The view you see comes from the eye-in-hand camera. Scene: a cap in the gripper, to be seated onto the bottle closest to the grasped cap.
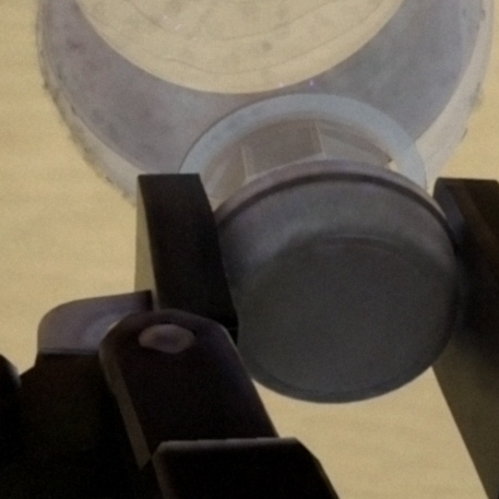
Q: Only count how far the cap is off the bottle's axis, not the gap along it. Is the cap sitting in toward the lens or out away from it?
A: in

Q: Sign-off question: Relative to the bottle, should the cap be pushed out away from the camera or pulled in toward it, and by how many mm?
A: Out away from the camera, 2.2 mm

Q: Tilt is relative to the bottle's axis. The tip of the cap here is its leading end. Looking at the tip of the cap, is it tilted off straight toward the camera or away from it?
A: Away

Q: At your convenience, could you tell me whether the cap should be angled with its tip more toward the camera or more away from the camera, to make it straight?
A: Toward
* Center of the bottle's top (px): (313, 238)
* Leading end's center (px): (321, 261)
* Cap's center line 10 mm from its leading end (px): (334, 314)
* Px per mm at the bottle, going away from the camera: 6.7
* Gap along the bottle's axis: 7.5 mm
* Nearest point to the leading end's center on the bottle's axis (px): (322, 276)
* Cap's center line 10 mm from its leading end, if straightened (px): (334, 316)
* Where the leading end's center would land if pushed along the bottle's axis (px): (313, 223)
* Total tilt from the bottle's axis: 2°
